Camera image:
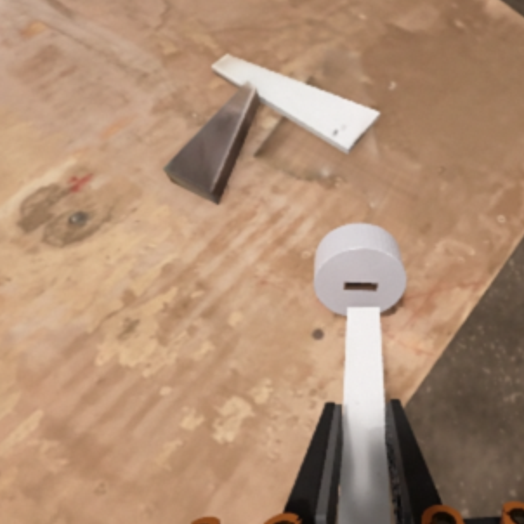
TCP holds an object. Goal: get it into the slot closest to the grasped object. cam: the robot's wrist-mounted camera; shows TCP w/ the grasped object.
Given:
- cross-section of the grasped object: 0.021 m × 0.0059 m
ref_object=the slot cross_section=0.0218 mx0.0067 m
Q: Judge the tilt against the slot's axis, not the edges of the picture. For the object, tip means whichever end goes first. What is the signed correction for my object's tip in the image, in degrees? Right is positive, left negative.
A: -4°
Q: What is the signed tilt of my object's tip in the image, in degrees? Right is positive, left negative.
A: 4°
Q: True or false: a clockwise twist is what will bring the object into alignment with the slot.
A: True
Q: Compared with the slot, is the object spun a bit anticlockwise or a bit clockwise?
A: anticlockwise
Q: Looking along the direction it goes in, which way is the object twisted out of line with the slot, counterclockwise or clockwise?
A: It's twisted 8° counterclockwise out of line.
